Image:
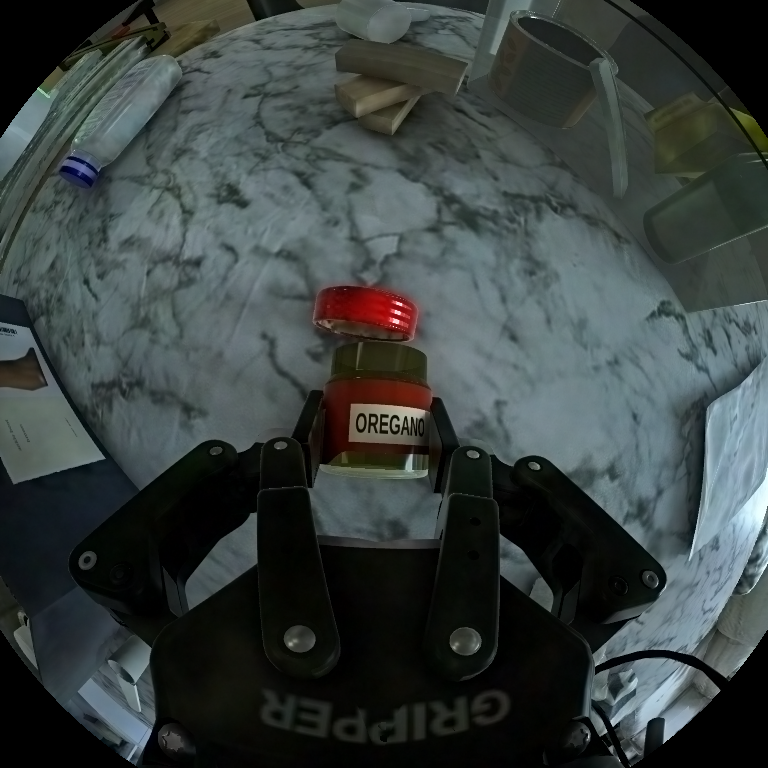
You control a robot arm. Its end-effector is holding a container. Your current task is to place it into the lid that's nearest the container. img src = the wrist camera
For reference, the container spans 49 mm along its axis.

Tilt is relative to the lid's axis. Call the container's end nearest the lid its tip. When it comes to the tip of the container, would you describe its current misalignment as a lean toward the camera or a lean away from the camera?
Away
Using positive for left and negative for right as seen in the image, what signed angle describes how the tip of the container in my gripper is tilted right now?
5°
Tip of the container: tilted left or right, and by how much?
Left by 5°
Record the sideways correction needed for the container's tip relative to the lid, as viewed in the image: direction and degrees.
Right, 5°
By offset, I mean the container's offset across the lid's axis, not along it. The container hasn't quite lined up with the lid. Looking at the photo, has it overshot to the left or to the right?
It has overshot to the right.
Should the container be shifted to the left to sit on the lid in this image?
Yes
